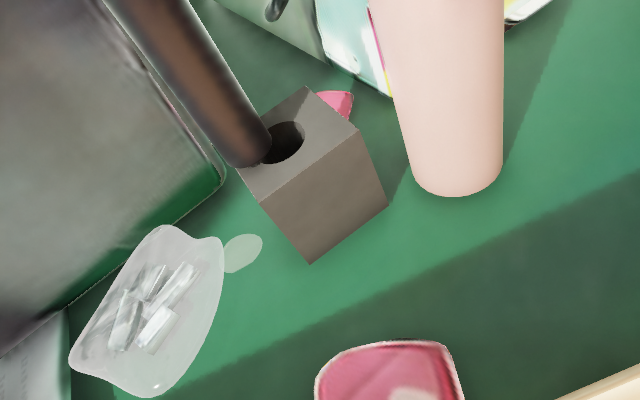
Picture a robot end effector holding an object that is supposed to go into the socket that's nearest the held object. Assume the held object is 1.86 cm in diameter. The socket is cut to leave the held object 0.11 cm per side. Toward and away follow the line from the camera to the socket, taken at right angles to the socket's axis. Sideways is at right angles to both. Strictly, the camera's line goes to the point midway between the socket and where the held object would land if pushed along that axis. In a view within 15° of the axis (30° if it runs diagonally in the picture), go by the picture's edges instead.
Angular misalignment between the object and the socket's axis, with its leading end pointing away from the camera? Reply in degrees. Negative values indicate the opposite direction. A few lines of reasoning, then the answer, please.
If it were straight, the object would be seen about 53° from end-on
It's seen about 58° from end-on
Its top leans 58 - 53 = 5° away from the camera, so its leading end points towards the camera
Answer: -5

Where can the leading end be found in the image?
[249, 150]

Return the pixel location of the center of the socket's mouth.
[278, 141]

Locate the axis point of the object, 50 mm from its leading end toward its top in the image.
[160, 20]

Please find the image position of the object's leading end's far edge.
[242, 139]

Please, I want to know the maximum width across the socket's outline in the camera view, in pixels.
58 px

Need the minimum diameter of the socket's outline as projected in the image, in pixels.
36 px

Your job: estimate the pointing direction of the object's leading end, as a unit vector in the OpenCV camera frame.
[0.37, 0.63, 0.69]

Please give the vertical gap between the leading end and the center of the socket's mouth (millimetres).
1.7 mm
